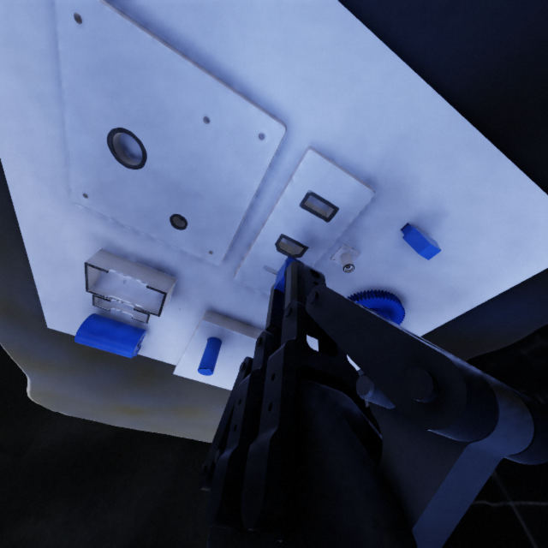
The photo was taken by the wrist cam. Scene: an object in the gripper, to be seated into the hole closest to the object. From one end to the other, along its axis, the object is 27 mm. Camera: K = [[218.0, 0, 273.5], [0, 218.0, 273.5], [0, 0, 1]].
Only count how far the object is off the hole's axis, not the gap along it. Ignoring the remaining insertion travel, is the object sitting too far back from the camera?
Yes.

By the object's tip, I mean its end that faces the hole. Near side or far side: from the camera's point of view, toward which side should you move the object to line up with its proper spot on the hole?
Near side

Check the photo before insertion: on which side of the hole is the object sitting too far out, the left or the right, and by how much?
The right, 4.5 mm
